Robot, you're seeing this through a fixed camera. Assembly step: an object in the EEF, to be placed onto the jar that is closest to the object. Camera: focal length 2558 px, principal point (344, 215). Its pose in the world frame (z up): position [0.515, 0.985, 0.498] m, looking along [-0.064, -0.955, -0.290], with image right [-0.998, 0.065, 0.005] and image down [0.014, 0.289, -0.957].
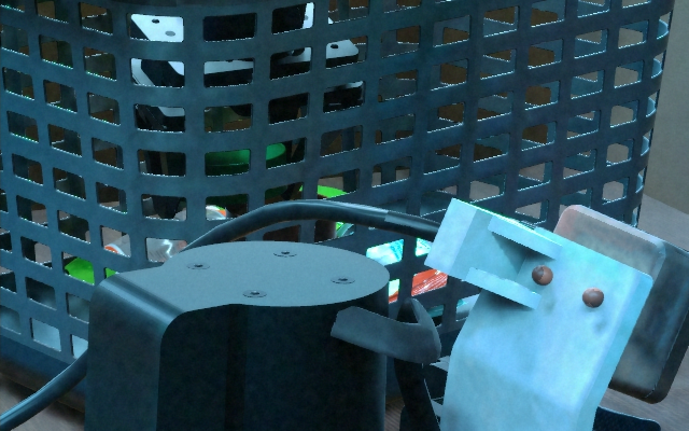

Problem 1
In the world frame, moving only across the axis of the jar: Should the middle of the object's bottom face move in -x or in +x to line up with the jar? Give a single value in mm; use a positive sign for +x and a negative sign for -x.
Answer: -29.8
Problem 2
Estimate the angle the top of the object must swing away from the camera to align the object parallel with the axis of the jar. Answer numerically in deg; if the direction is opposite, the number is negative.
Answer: -1
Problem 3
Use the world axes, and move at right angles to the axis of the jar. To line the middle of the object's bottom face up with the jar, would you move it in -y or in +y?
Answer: -y
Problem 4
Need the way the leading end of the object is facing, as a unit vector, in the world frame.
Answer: [-0.02, 0.02, -1.00]
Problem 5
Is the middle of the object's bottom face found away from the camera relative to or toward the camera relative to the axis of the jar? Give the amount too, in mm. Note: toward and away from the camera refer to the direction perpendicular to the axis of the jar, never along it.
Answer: Toward, 14.4 mm
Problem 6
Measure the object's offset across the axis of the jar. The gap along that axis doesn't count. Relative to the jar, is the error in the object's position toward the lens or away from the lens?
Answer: Toward the lens
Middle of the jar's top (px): (280, 205)
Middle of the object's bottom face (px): (224, 188)
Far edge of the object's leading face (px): (225, 172)
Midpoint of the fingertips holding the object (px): (222, 205)
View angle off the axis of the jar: 73 degrees
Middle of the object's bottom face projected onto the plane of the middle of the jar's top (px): (225, 213)
